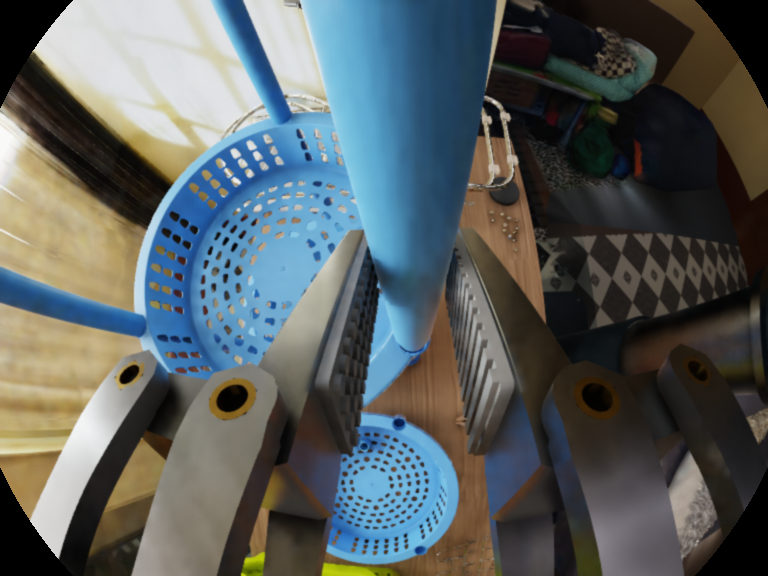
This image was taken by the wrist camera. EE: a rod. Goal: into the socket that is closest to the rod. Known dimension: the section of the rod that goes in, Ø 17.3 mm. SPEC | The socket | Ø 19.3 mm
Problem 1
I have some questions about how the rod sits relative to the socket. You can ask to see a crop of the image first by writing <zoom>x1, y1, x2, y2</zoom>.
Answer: <zoom>360, 290, 460, 390</zoom>
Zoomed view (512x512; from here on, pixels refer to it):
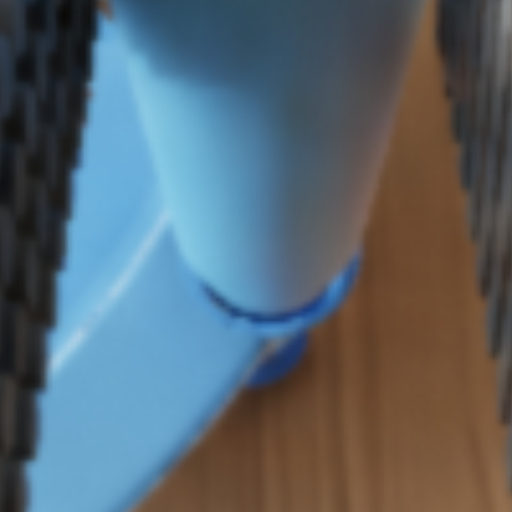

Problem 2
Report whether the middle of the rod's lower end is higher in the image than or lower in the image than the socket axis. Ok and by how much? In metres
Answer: 0.000 m

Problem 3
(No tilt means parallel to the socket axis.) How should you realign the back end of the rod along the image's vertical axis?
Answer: Tilt it down

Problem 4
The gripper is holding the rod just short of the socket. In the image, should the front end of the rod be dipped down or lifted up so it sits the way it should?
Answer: up
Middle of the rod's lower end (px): x=269, y=246
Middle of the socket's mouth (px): x=269, y=245
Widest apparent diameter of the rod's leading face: 142 px
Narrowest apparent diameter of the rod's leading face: 137 px
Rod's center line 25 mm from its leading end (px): x=269, y=196
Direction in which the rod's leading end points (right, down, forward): [0.09, 0.38, 0.92]

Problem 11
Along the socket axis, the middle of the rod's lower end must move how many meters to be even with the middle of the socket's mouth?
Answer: Hard to tell from nearly end-on: about 0.000 to 0.011 m. A side view would settle it.
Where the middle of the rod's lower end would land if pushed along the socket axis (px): x=268, y=249
